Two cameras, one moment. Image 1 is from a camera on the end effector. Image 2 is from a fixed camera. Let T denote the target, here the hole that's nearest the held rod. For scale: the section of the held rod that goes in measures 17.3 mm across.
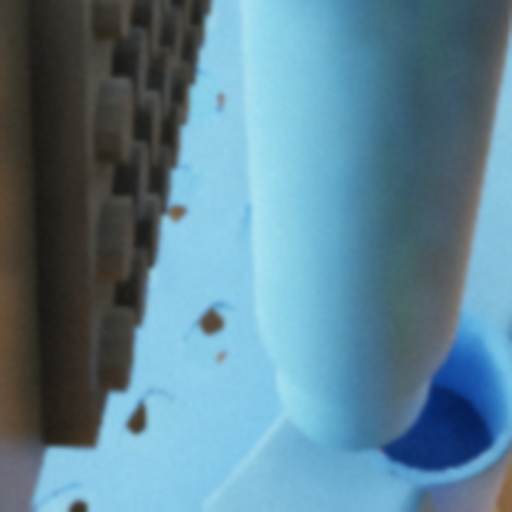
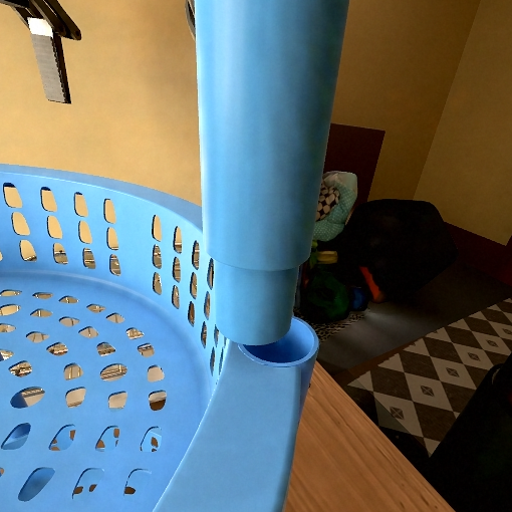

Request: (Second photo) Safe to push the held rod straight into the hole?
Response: No. Swing the held rod's top 3° toward the camera, pivoting on its bottom. Shift the held rod 6 mm right and 7 mm away from the camera. Then slide it straight in.
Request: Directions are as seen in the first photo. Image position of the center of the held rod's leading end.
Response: [353, 377]
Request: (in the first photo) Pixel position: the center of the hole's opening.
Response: [431, 385]
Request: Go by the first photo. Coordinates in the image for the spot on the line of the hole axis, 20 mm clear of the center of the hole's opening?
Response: [440, 322]
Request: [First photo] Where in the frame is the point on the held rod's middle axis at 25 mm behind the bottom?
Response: [359, 279]
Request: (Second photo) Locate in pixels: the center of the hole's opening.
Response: [277, 336]
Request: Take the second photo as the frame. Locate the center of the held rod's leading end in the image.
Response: [253, 323]
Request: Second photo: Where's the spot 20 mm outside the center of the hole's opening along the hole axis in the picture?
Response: [286, 271]
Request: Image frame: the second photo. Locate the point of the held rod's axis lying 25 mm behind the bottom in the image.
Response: [260, 215]
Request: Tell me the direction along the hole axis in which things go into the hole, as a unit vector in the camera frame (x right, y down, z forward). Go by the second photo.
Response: [-0.13, 0.83, 0.54]
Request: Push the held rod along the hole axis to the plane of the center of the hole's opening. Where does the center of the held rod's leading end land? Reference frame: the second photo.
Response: [251, 352]
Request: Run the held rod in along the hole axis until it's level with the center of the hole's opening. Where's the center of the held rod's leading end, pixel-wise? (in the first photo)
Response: [352, 405]
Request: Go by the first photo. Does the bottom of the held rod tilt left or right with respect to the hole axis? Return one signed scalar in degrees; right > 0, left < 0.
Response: 0
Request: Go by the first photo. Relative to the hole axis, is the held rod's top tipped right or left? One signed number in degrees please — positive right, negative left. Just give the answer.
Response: 0
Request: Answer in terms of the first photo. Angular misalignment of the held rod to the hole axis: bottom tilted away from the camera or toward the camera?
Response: toward
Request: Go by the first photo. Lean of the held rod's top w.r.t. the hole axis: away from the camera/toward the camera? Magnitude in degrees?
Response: away, 3°
